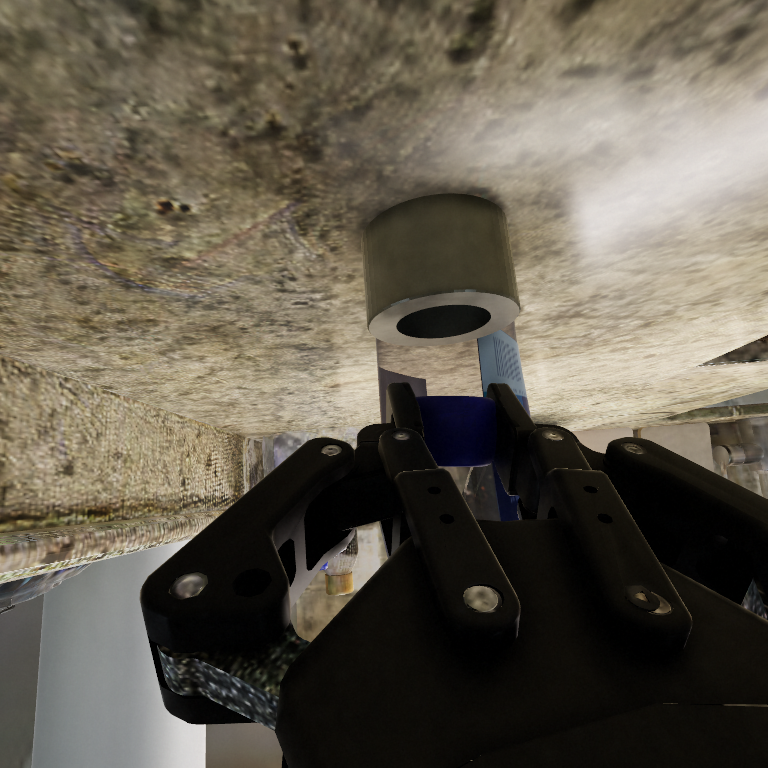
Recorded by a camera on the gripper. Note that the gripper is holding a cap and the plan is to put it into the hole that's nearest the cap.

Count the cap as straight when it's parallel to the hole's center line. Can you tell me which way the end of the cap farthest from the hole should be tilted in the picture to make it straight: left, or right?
Right
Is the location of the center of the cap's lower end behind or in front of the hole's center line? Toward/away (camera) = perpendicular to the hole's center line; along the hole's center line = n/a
Behind
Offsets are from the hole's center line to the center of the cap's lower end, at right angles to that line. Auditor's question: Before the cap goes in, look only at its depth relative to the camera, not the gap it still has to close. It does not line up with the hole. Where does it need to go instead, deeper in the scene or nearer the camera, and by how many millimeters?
Nearer the camera, 7 mm
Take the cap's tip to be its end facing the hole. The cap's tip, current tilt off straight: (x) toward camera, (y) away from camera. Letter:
x
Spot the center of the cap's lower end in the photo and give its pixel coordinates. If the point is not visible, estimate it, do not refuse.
(450, 398)
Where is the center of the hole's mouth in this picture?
(442, 323)
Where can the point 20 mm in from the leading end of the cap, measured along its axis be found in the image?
(449, 456)
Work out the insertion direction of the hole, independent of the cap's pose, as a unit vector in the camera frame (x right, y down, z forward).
[-0.08, -0.97, 0.22]
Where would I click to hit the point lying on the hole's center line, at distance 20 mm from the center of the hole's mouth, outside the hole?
(449, 379)
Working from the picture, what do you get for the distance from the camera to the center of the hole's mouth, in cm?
16.3 cm
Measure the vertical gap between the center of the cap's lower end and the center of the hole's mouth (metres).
0.025 m
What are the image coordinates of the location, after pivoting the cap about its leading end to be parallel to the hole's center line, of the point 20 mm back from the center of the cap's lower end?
(456, 456)
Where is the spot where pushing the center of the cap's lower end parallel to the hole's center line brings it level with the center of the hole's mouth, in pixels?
(442, 330)
